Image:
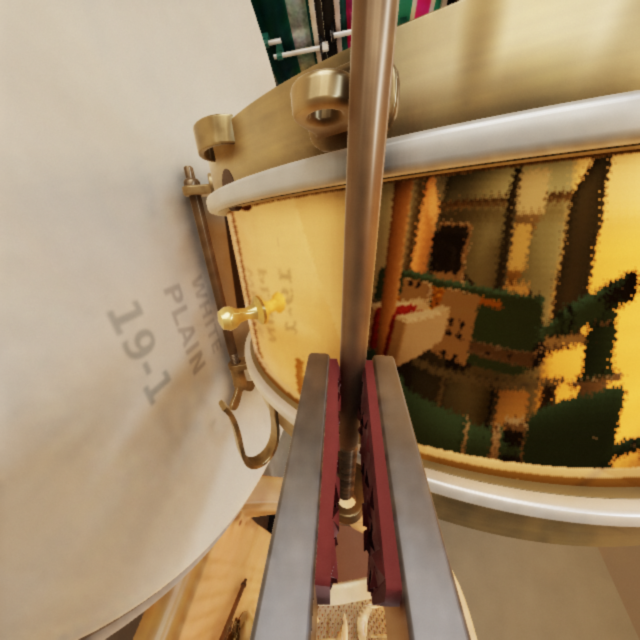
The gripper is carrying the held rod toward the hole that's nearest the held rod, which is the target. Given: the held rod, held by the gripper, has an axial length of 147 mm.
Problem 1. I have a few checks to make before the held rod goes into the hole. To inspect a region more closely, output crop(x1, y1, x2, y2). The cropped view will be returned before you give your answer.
crop(290, 430, 410, 550)
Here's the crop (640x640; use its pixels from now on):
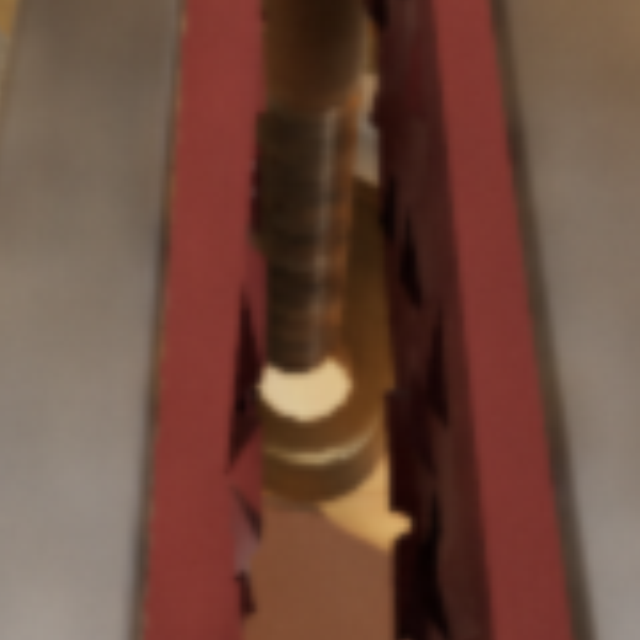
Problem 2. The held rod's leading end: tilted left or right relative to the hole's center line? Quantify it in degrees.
4° left
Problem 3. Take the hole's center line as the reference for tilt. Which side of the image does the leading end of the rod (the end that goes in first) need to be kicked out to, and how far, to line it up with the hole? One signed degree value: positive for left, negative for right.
-4°
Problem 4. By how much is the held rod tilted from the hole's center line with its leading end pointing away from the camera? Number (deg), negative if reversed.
+4
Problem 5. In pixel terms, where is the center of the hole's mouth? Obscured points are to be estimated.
(302, 361)
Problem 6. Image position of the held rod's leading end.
(291, 328)
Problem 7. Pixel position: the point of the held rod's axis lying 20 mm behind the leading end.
(304, 130)
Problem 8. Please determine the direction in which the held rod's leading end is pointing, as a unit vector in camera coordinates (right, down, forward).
[0.01, 0.90, 0.43]
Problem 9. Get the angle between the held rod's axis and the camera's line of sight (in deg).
29
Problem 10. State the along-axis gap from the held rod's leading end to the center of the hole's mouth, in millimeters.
3.4
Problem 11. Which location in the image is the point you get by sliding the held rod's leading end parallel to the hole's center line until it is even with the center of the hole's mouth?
(292, 363)
